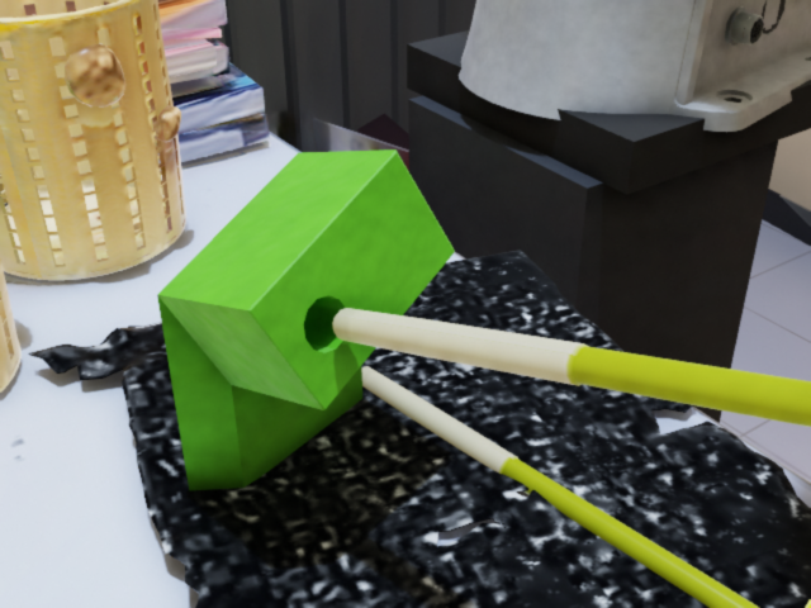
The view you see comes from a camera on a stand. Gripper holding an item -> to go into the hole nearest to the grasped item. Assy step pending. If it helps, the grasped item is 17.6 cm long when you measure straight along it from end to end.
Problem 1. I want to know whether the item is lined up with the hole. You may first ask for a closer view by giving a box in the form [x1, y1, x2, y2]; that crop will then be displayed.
[250, 250, 420, 420]
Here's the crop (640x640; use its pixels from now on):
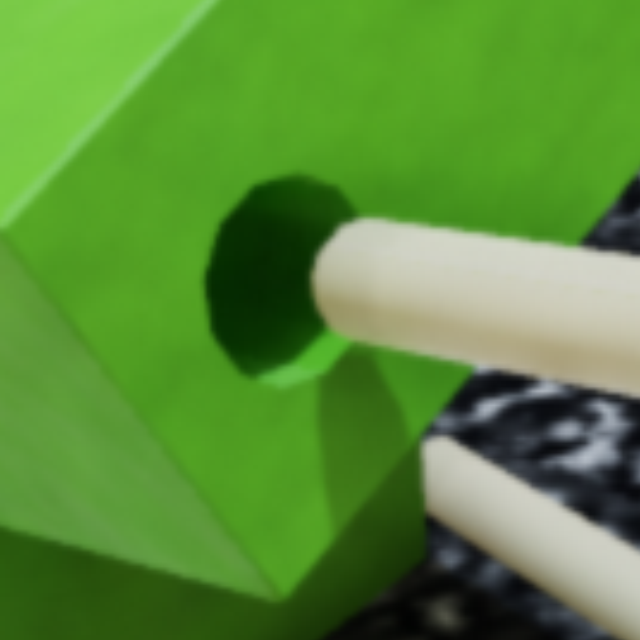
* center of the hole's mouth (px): (290, 279)
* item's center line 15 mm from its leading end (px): (526, 307)
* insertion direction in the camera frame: [-0.68, -0.09, 0.73]
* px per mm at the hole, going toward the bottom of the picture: 16.6
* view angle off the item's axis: 45°
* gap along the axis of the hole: 2.6 mm
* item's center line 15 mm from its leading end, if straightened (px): (510, 304)
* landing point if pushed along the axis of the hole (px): (315, 271)
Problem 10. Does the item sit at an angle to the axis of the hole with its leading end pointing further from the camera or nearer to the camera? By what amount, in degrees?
5° nearer
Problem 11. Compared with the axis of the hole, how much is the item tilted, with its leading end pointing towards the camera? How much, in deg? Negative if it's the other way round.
+5
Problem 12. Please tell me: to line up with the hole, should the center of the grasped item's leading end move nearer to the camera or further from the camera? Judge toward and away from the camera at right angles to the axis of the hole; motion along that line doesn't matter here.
nearer
